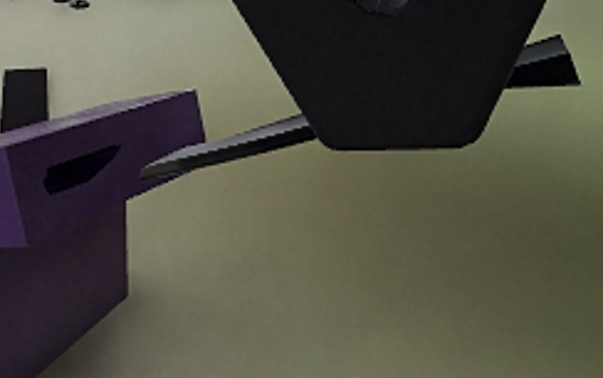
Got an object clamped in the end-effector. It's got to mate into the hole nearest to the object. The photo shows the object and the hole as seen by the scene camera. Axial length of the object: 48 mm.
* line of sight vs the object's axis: 59°
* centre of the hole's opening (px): [86, 168]
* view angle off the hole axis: 48°
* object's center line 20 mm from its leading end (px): [302, 126]

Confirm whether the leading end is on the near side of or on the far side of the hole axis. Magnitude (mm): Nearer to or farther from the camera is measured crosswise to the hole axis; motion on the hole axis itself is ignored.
0.3 mm to the near side
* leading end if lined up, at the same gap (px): [161, 161]
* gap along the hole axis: 13.5 mm
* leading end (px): [160, 164]

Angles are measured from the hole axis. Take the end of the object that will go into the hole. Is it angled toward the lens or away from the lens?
Toward the lens

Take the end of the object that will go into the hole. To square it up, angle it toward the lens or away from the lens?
Away from the lens
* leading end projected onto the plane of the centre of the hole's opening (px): [85, 171]

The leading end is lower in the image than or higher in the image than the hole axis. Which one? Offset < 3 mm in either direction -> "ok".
ok

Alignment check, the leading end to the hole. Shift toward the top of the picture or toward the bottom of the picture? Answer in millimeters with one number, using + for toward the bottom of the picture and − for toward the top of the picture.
-0.5
